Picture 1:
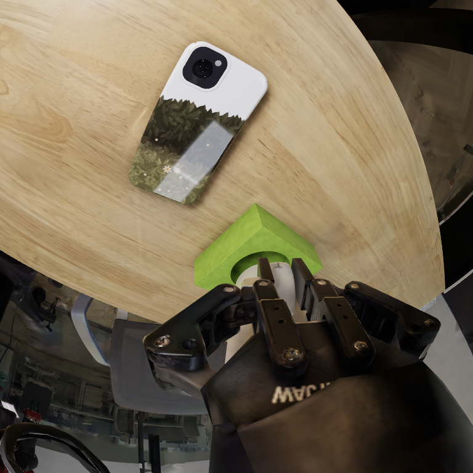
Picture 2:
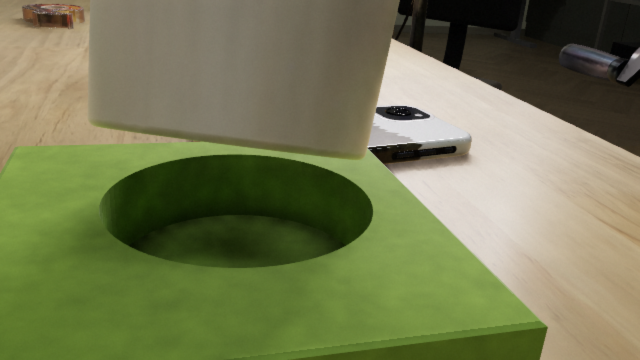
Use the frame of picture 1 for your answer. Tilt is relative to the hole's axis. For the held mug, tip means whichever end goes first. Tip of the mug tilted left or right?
Right
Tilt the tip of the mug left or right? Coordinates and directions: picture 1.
Left
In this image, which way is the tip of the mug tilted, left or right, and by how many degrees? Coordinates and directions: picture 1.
Right, 2.7 degrees
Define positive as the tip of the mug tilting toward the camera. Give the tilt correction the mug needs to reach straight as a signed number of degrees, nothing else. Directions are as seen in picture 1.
19.2
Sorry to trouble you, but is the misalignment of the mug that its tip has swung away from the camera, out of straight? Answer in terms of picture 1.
Yes
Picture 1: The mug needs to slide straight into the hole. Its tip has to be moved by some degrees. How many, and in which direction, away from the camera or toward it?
19.2 degrees, toward the camera.
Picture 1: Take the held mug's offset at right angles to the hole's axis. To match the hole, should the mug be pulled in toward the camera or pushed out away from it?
Pulled in
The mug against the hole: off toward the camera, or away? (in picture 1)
away
